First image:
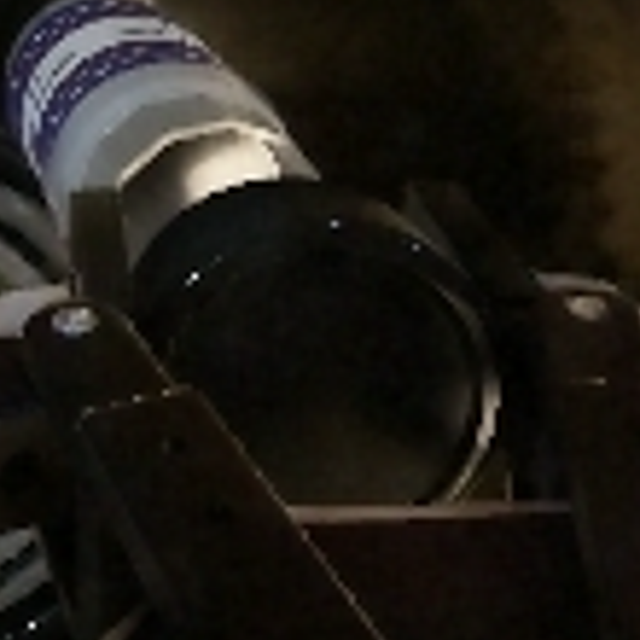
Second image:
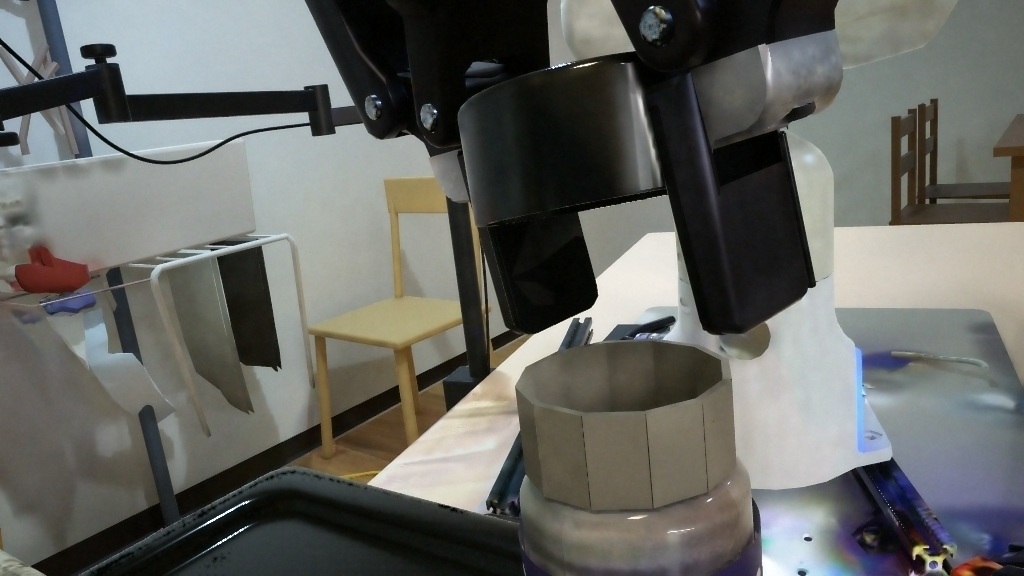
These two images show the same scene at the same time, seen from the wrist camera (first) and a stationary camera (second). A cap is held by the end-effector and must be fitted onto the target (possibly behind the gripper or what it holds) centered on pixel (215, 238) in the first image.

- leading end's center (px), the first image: (281, 333)
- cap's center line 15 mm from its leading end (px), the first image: (306, 381)
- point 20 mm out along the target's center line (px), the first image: (254, 289)
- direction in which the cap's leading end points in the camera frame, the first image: [-0.04, -0.21, 0.98]
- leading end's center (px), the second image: (602, 209)
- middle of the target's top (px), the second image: (622, 372)
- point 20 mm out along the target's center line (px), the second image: (613, 266)
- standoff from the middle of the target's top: 30 mm
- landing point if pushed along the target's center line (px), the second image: (616, 376)
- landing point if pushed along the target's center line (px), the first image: (217, 249)
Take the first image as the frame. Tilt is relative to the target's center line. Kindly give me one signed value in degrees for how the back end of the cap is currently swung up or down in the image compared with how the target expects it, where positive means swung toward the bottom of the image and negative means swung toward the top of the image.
-4°
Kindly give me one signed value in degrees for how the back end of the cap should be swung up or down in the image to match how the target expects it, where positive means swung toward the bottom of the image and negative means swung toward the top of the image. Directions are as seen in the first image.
+4°
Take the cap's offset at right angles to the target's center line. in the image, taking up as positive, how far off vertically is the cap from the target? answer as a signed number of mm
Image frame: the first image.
-2 mm
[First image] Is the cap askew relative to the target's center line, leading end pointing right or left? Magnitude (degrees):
8° right
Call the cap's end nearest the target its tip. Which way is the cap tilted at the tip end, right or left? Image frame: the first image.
Right
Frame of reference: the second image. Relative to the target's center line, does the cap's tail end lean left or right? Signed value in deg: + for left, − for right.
3
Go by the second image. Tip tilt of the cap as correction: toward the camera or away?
As correction, the tip should be tilted 9° away from the camera.
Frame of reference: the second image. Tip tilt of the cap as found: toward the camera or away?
As found, the tip is tilted 9° toward the camera.
